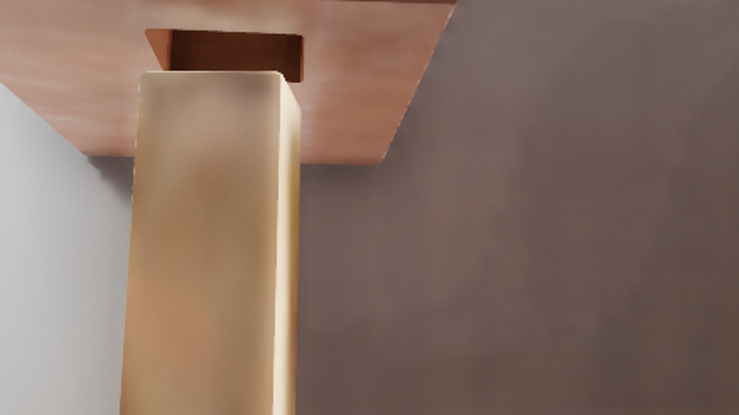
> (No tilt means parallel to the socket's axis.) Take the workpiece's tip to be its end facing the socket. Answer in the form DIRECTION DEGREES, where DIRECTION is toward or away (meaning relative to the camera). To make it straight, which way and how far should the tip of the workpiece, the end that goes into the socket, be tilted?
away 2
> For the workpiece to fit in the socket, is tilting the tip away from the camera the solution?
Yes
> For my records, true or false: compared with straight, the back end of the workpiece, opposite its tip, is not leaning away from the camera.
False
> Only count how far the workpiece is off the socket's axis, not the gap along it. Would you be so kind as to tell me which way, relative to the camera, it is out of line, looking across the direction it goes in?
Away from the camera
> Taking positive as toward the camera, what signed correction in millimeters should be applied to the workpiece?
+2.4 mm
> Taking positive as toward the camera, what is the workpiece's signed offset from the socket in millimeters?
-2.4 mm
